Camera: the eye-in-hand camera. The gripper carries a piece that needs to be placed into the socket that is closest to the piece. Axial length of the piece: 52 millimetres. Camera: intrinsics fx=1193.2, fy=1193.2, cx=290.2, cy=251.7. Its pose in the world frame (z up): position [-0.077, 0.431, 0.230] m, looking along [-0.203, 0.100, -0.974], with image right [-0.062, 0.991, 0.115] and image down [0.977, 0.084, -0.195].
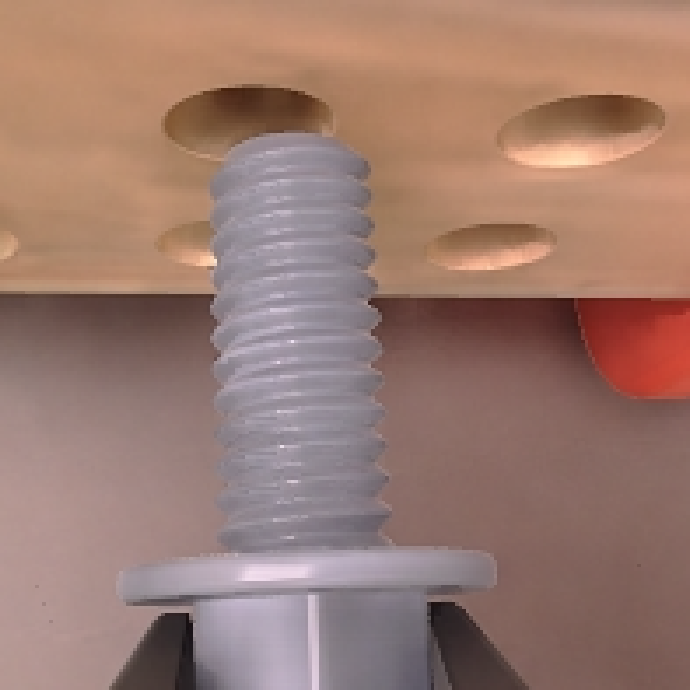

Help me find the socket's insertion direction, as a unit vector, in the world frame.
[-0.98, -0.07, -0.16]
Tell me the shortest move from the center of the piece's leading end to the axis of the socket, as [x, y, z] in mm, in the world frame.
[0.8, -4.0, -2.8]
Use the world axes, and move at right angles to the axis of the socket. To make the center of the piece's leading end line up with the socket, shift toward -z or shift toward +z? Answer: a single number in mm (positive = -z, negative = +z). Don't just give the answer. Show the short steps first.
Move to the right ≈ -4.4 mm, along [-0.09, 0.99, 0.11]
Move away from the viewer ≈ 2.4 mm, along [0.15, 0.12, -0.98]
z: -4.4 × 0.11 + 2.4 × -0.98 = -2.8 mm
So: 2.8
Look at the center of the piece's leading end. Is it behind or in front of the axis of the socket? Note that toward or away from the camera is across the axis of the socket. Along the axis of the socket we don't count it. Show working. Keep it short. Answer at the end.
Leading end at (294, 157), socket at (249, 125)
Gap along the axis ≈ 4.8 mm
Pushed straight in, it lands at (292, 113)
Its miss has a component of 10.7 px toward the viewer
Scale that way ≈ 4.51 px/mm
Offset = 10.7 / 4.51 = 2.4 mm
So: in front
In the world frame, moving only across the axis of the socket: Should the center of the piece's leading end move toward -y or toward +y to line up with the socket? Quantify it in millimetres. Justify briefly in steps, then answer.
Move to the right ≈ -4.4 mm, along [-0.09, 0.99, 0.11]
Move away from the viewer ≈ 2.4 mm, along [0.15, 0.12, -0.98]
y: -4.4 × 0.99 + 2.4 × 0.12 = -4.1 mm
So: 4.1 mm -y
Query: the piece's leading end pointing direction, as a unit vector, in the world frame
[-0.99, -0.09, -0.12]
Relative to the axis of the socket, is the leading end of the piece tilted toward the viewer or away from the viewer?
toward
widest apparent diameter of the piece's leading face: 146 px
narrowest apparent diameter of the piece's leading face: 56 px
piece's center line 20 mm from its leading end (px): (302, 356)
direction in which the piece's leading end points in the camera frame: [-0.04, -0.95, 0.31]
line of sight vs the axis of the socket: 64 degrees
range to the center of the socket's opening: 12.2 cm
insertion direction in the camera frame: [-0.03, -0.94, 0.35]
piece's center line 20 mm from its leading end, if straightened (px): (300, 354)
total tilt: 2 degrees
